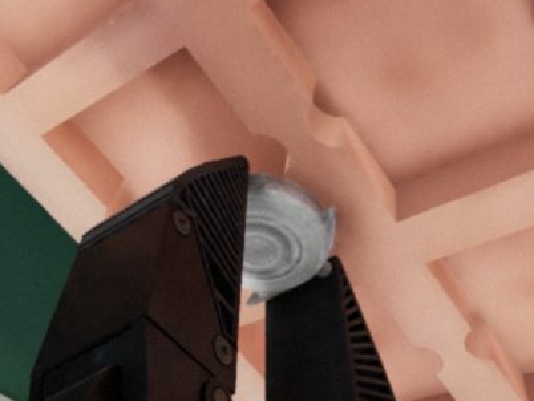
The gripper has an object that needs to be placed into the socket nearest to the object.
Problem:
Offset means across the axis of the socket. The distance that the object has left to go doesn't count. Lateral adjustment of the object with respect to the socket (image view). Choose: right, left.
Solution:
Left

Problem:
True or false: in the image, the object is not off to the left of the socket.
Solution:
True

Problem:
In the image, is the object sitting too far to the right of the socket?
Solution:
Yes

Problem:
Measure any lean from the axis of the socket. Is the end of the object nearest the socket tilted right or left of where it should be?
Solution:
left

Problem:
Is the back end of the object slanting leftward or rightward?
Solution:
It slants rightward.

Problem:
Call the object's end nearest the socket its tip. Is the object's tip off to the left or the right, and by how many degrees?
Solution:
The left, 3°
